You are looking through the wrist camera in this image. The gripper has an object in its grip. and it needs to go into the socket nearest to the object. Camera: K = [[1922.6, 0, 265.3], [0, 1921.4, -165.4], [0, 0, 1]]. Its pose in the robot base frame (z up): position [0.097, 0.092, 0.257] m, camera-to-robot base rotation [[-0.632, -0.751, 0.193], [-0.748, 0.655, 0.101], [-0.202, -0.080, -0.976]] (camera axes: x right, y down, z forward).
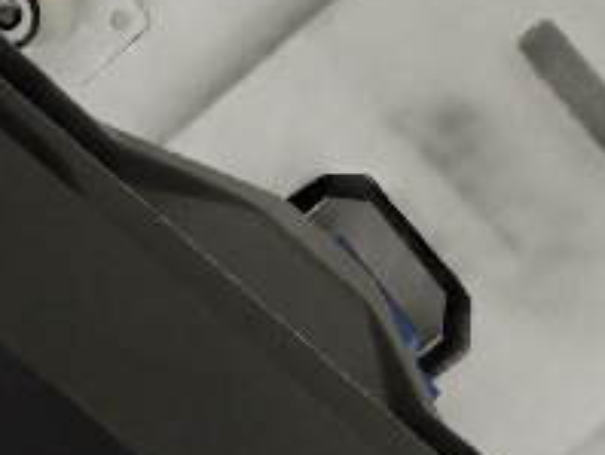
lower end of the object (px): (343, 312)
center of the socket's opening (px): (371, 277)
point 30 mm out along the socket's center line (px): (320, 327)

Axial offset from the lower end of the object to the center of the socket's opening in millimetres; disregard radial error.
Can't tell exactly from nearly end-on: probably 10 to 31 mm. A look from the side would settle it.
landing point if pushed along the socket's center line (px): (376, 279)

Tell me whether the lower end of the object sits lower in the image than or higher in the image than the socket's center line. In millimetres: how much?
lower, 0.1 mm

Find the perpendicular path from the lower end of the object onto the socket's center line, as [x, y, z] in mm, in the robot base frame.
[0.5, 0.3, 0.0]

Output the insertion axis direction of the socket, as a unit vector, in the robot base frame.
[0.00, 0.00, -1.00]

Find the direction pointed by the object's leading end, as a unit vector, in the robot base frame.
[-0.01, -0.11, -0.99]
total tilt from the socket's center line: 6°
